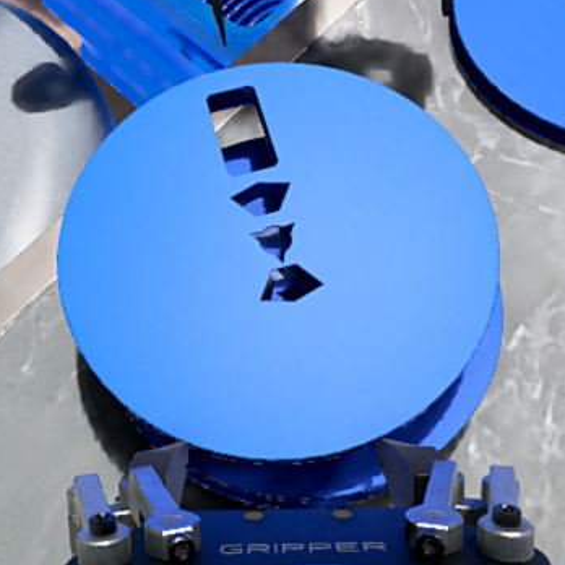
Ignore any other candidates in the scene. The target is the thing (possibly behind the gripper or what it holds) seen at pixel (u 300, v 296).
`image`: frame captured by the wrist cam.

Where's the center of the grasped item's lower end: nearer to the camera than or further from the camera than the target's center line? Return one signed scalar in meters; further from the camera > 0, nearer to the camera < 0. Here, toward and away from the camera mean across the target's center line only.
0.0101
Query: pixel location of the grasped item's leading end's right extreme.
(490, 259)
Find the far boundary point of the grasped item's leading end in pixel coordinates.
(283, 81)
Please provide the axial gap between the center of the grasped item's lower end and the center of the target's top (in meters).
0.0198
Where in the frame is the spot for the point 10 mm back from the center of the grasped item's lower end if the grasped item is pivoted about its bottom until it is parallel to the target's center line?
(275, 241)
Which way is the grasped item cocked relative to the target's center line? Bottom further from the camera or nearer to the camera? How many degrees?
1° further
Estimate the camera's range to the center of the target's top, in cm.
27.5 cm
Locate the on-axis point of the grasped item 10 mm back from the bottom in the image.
(275, 242)
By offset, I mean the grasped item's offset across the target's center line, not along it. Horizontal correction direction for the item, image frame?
right
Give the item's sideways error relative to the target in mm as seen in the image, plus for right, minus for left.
-11.3 mm
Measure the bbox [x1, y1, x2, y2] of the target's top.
[101, 132, 503, 498]
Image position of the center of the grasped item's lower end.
(275, 253)
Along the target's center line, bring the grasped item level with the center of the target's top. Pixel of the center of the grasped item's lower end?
(275, 275)
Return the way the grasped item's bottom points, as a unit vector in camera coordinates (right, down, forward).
[0.04, 0.29, 0.95]
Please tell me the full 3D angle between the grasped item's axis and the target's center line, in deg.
1
